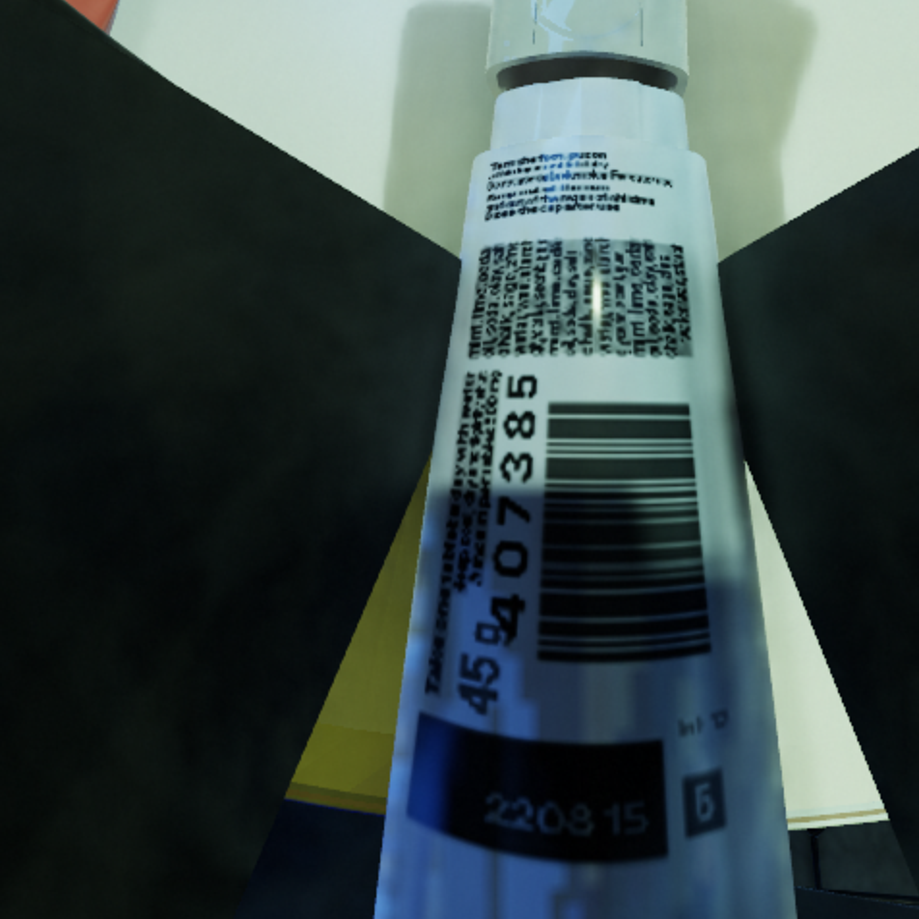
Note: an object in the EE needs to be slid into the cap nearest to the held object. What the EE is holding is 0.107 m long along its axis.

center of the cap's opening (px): (587, 89)
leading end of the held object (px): (589, 117)
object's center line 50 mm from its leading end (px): (589, 358)
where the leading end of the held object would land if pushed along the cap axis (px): (590, 81)
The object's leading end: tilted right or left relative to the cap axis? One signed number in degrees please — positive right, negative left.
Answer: -1
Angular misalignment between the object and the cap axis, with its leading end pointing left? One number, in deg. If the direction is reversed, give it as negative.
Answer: 1
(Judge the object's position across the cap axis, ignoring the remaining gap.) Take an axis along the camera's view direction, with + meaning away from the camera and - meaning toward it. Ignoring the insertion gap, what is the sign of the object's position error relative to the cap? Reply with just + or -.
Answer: -
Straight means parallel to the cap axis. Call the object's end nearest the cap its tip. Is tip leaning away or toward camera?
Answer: away
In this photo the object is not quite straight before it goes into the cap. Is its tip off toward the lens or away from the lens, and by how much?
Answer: Away from the lens, 11°
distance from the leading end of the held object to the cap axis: 3.6 mm
